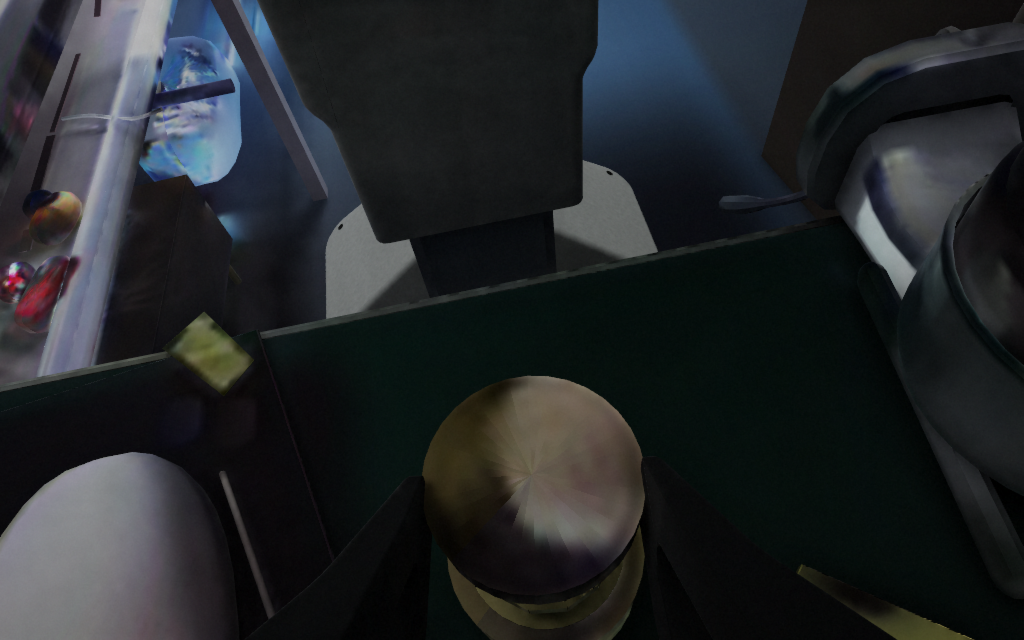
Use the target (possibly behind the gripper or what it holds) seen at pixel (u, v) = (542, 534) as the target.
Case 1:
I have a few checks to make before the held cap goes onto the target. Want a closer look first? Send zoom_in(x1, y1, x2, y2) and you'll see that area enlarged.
zoom_in(350, 260, 730, 640)
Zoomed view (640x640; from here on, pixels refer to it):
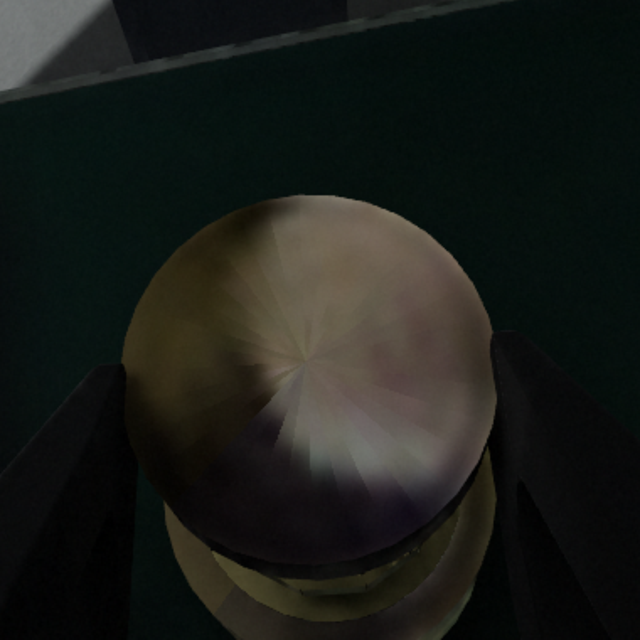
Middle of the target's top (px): (324, 462)
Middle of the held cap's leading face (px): (311, 387)
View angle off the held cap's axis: 19°
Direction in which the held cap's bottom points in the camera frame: [0.10, 0.55, 0.83]
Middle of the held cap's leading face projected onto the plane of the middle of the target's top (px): (330, 477)
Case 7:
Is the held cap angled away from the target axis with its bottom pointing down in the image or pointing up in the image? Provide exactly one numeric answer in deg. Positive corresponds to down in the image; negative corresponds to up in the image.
0
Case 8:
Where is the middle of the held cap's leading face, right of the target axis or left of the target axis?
Right
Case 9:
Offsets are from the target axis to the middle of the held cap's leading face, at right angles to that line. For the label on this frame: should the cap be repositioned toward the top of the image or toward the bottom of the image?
Top
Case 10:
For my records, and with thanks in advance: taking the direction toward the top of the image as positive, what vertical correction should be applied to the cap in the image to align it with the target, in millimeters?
+2 mm
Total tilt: 0°
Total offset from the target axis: 2 mm
